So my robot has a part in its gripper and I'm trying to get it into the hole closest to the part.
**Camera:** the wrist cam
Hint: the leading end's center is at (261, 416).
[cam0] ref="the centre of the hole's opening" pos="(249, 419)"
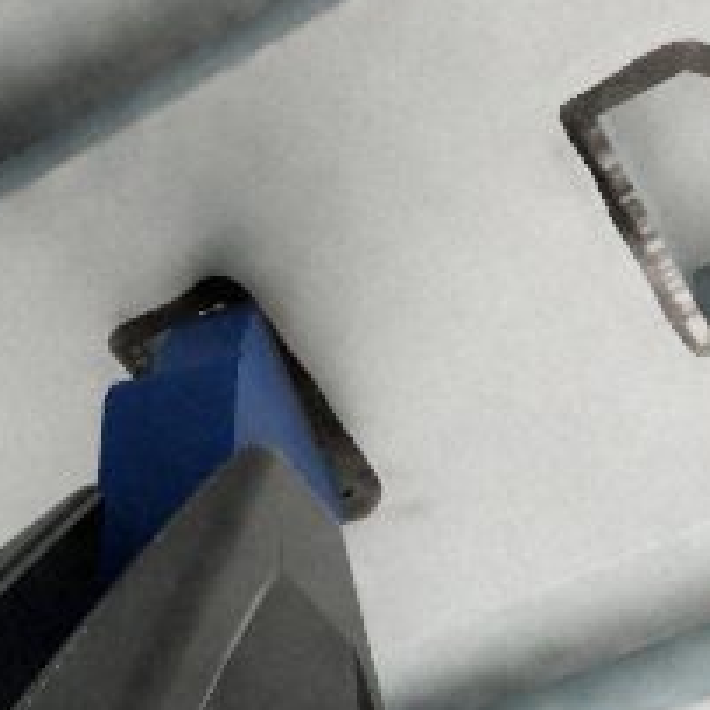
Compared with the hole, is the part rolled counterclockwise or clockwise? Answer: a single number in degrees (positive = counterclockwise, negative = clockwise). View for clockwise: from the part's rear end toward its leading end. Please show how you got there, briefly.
Across its leading end, its midline runs from (220, 426) to (302, 405)
Matched to the hole, that would run from (224, 432) to (299, 399)
So it's rolled about 10° clockwise
Answer: -10

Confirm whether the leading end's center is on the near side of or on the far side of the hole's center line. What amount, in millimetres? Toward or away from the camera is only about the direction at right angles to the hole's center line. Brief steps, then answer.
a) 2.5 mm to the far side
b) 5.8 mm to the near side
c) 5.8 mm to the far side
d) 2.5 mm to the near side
Leading end at (261, 416), hole at (249, 419)
Gap along the axis ≈ 3.0 mm
Pushed straight in, it lands at (265, 394)
Its miss has a component of 27.7 px to the near side
Scale that way ≈ 11.2 px/mm
Offset = 27.7 / 11.2 = 2.5 mm
Answer: d

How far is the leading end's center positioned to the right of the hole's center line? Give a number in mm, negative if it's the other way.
0.8
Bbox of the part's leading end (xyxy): [172, 298, 345, 523]
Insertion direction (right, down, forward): [0.10, -0.54, 0.84]
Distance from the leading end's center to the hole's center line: 2.6 mm
